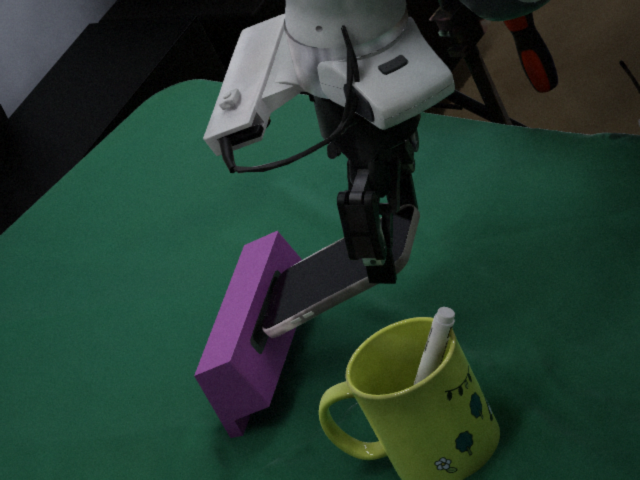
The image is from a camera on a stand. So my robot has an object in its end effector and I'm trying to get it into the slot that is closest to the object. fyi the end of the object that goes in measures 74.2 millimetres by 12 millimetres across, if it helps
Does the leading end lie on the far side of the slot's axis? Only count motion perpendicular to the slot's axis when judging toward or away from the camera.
Yes
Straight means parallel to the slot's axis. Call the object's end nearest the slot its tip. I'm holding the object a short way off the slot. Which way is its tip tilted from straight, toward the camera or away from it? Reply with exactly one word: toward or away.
away
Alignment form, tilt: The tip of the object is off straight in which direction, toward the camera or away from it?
The tip is off straight by 3° away from the camera.
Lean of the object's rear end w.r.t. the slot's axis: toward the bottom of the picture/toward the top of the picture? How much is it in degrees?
Up, 4°
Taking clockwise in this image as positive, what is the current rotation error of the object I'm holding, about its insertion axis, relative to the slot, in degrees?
-2°
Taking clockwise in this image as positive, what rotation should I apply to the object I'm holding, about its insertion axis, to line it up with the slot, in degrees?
+2°
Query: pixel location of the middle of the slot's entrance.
(269, 311)
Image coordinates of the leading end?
(272, 307)
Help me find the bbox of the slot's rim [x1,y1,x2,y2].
[253, 277, 283, 346]
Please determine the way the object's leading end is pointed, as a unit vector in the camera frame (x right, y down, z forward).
[-0.73, 0.39, 0.56]
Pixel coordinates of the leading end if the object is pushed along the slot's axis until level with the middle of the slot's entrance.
(269, 308)
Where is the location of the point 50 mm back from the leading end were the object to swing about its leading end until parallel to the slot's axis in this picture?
(321, 287)
